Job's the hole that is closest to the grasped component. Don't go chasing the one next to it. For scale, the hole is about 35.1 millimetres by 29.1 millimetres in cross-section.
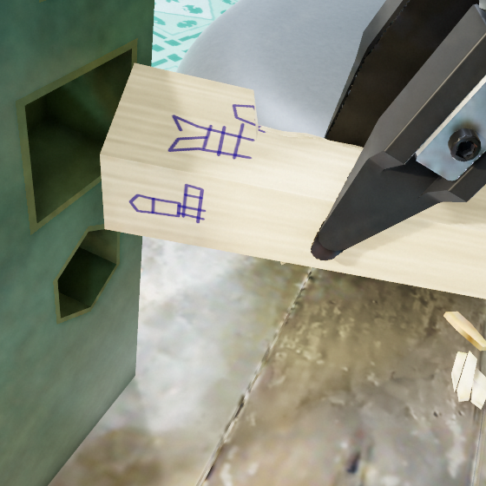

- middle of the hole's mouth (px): [85, 133]
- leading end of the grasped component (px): [119, 146]
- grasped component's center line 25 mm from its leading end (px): [228, 168]
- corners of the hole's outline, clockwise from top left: [24, 105], [131, 48], [129, 153], [37, 223]
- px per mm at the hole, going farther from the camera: 2.4
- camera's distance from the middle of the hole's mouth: 14.6 cm
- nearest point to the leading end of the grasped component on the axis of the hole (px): [113, 145]
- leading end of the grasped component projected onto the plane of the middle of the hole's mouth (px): [91, 134]
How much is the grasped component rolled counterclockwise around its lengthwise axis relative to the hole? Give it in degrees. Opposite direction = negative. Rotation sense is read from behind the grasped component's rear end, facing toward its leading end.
11
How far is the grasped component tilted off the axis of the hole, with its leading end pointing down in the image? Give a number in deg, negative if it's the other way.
12
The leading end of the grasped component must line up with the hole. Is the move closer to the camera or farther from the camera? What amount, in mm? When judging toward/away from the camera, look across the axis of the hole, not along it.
2.5 mm closer
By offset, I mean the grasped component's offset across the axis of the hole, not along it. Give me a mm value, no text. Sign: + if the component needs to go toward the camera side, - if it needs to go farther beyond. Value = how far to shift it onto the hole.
2.5
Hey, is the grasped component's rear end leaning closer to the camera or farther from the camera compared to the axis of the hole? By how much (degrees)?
17° farther
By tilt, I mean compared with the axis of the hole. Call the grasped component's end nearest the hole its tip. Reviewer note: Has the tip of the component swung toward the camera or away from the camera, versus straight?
The tip has swung 17° toward the camera.
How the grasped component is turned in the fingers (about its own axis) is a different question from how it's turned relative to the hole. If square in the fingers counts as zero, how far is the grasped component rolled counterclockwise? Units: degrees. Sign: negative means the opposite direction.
11
